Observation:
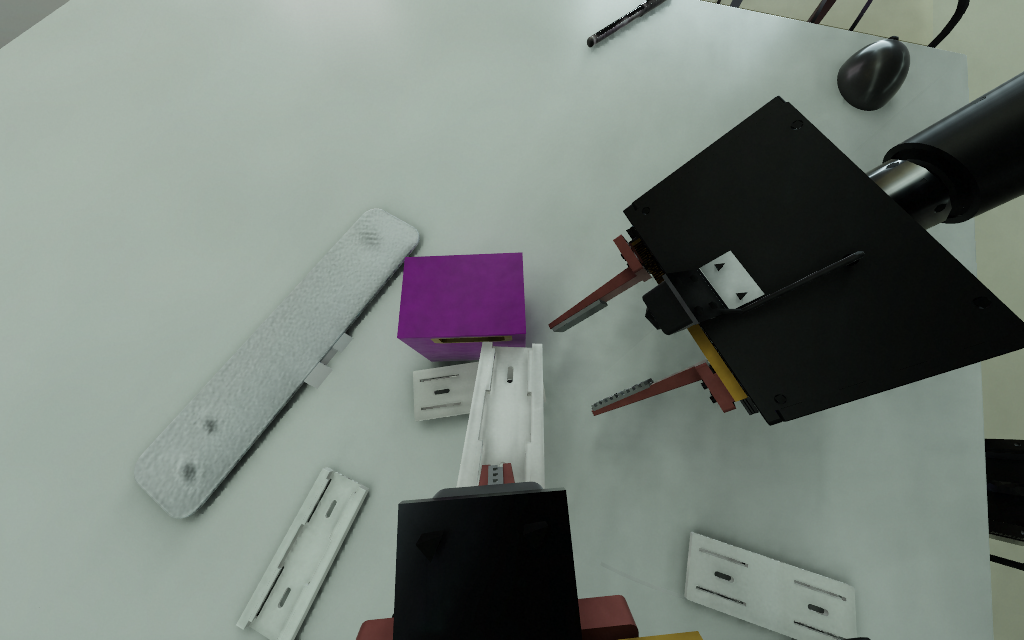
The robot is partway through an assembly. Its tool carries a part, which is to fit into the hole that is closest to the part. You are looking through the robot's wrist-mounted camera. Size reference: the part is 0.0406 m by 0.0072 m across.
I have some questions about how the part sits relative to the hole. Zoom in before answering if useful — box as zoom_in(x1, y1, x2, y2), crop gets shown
zoom_in(400, 270, 650, 520)
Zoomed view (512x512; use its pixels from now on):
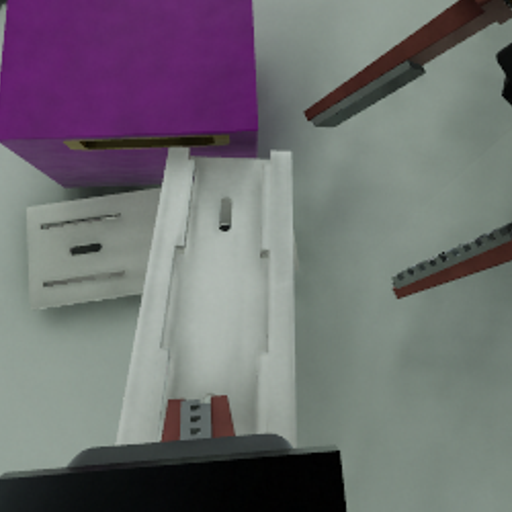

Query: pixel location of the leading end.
(230, 155)

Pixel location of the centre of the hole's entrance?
(148, 143)

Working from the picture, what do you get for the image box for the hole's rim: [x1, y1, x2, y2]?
[80, 136, 214, 149]

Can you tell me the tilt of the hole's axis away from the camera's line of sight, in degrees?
75°

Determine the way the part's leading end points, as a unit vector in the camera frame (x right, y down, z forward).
[0.06, -0.68, 0.73]

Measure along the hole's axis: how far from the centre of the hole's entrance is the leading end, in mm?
5 mm

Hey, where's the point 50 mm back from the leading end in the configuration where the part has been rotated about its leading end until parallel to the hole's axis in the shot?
(234, 313)

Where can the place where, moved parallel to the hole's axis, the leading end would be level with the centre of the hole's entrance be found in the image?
(229, 141)

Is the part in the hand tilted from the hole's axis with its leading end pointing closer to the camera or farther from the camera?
Farther

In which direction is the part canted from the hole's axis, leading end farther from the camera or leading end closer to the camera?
Farther

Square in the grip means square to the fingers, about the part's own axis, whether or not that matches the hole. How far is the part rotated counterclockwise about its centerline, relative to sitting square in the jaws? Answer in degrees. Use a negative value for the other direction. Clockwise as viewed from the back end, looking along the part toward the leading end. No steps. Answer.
0

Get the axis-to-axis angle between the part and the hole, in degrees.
29°
